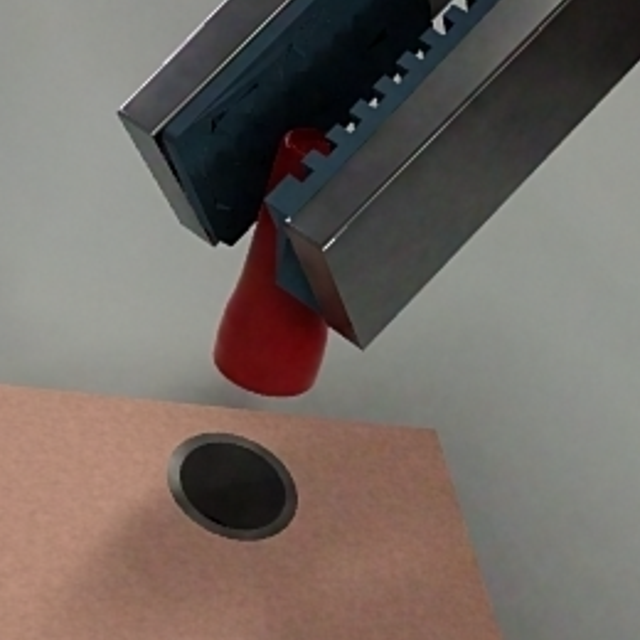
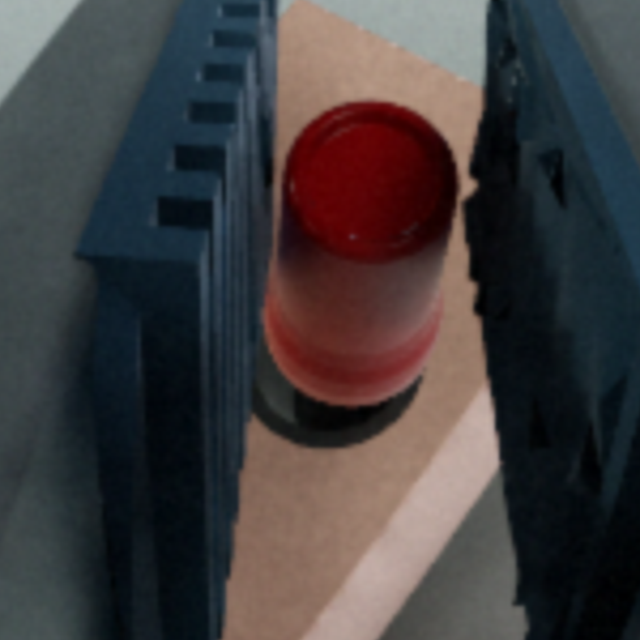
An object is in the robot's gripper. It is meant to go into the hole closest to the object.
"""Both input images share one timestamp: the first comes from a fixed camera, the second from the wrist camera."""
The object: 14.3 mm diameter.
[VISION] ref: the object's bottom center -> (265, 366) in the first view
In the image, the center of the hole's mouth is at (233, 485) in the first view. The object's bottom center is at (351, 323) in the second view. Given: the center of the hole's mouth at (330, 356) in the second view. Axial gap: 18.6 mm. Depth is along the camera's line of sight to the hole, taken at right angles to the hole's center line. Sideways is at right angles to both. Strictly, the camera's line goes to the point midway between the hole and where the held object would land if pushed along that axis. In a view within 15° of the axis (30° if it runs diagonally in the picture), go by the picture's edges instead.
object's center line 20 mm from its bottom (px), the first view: (300, 237)
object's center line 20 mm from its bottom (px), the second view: (362, 246)
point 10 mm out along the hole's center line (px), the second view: (309, 325)
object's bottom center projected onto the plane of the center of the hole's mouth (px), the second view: (384, 381)
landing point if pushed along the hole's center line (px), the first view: (221, 450)
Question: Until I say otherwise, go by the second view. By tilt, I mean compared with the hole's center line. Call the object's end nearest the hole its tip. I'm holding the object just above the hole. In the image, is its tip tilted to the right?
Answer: No
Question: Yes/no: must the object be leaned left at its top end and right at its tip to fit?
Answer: yes
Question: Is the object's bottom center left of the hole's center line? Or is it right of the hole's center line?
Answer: right
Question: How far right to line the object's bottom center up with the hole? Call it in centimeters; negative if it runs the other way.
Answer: -0.32
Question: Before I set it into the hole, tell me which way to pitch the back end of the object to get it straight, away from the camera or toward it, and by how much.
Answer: Away from the camera by 9°
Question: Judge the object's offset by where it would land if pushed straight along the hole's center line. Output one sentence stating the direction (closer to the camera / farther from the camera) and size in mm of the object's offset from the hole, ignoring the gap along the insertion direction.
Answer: The object is 5.3 mm closer to the camera.
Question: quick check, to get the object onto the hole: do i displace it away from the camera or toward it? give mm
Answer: away from the camera, 5.3 mm
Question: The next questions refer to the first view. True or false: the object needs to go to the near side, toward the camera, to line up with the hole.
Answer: True
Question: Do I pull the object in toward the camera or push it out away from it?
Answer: Pull it in toward the camera, 4.9 mm.
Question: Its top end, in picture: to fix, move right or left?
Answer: right
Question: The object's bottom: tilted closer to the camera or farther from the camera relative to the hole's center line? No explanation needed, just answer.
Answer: closer
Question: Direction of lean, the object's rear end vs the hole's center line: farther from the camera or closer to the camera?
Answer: farther
